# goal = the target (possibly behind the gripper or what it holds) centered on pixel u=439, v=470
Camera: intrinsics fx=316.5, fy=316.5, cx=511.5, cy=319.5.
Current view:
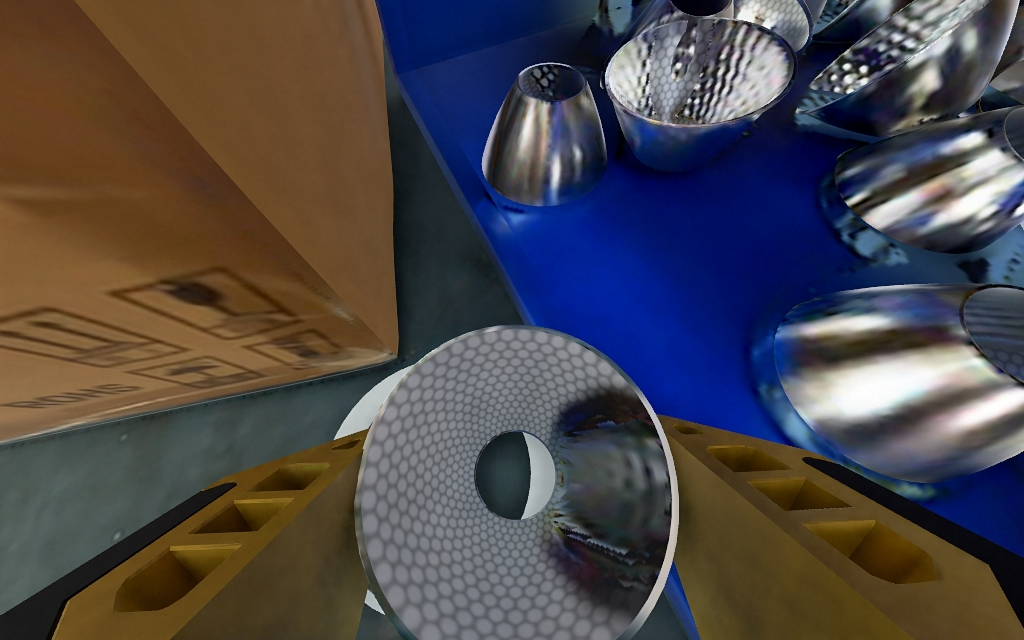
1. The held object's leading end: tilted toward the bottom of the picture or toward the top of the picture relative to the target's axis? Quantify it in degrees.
3° down
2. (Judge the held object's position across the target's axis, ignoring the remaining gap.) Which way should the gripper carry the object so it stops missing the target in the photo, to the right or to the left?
It should carry it to the left.
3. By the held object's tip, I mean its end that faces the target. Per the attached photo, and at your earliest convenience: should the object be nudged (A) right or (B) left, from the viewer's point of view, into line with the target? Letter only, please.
B
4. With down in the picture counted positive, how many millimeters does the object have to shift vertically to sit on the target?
-0.7 mm
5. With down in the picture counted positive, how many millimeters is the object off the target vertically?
0.7 mm
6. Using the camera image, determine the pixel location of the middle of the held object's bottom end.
(515, 473)
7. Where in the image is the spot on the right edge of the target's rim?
(534, 470)
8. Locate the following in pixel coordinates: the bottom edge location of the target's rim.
(428, 591)
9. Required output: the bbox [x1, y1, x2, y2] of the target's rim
[342, 377, 534, 590]
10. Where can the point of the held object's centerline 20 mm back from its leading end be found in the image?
(515, 470)
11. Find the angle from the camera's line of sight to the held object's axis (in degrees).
2
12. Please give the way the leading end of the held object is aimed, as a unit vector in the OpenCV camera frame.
[0.01, 0.47, 0.88]
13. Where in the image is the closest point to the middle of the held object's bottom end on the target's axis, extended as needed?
(436, 470)
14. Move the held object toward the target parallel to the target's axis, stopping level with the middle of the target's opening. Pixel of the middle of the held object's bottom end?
(515, 472)
